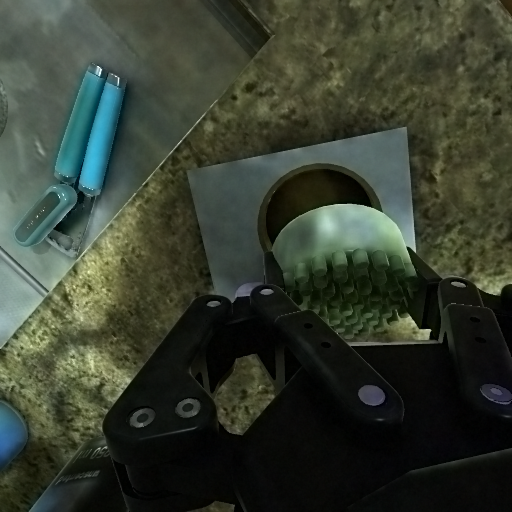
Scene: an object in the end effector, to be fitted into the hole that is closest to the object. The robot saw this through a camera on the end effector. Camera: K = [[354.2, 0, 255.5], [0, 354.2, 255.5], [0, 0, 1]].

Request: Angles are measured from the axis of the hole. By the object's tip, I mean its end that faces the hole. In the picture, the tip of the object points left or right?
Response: left

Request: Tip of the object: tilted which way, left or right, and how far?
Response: 7.7° to the left

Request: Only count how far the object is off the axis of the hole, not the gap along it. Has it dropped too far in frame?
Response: Yes

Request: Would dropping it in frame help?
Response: No

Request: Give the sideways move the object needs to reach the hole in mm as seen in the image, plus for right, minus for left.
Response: -7 mm

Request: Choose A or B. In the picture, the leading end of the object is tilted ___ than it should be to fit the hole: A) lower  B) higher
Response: B

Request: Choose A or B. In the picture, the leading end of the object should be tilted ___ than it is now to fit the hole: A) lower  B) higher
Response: A

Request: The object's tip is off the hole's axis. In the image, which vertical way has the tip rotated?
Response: Up
